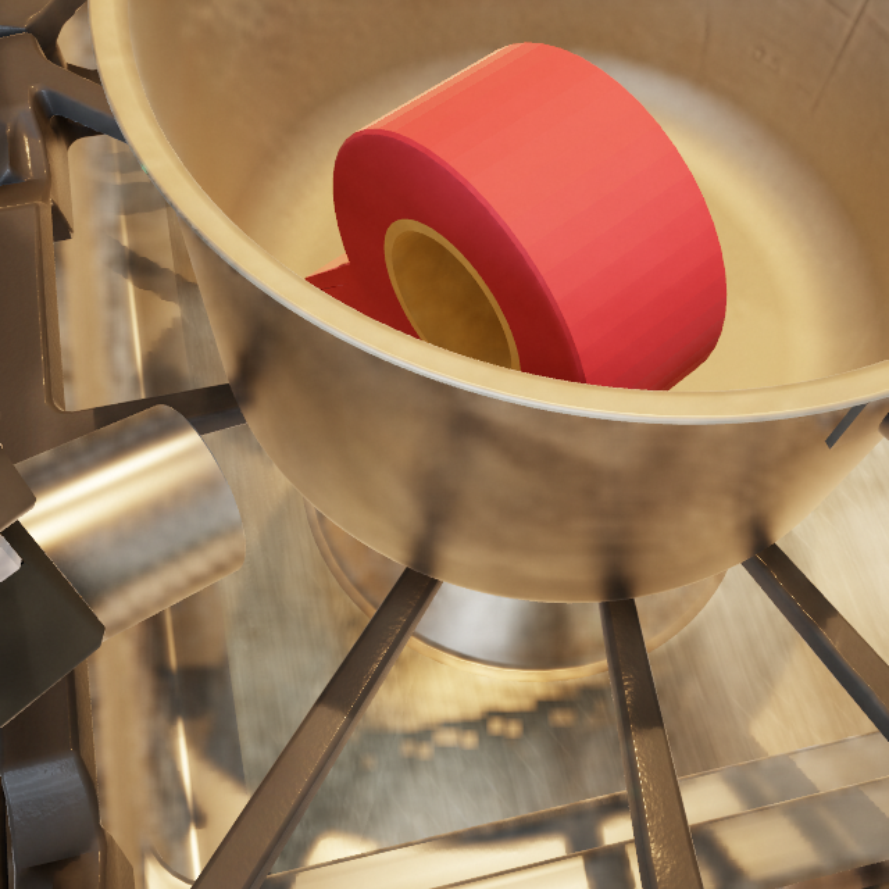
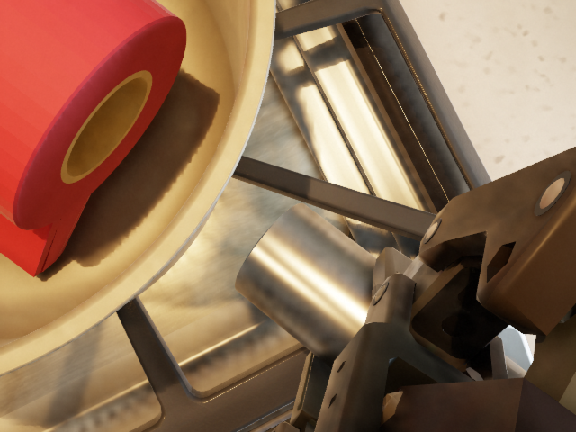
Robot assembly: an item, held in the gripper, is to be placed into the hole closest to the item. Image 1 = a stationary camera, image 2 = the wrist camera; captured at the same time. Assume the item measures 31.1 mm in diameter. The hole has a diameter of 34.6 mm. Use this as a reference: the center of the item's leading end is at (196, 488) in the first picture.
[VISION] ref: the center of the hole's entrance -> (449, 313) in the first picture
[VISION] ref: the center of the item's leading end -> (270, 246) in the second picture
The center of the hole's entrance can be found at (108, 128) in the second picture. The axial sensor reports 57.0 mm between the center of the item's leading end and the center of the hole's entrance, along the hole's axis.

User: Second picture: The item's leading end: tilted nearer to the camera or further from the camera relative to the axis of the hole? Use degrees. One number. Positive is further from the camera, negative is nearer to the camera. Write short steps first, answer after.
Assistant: If it were straight, the item would be seen about 91° from end-on
It's seen about 77° from end-on
Its rear end leans 91 - 77 = 14° nearer to the camera, so its leading end points further from the camera
So: 14
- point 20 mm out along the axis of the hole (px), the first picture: (365, 369)
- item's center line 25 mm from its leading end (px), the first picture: (56, 554)
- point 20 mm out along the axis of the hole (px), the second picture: (165, 170)
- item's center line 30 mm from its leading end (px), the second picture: (354, 312)
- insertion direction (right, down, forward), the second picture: [-0.80, -0.60, 0.00]
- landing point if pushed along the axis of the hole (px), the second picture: (109, 126)
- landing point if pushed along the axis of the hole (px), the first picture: (451, 315)
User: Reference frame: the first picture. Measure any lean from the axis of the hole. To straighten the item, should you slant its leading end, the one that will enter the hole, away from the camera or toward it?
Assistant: toward
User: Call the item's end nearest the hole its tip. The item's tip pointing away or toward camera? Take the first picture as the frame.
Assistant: away
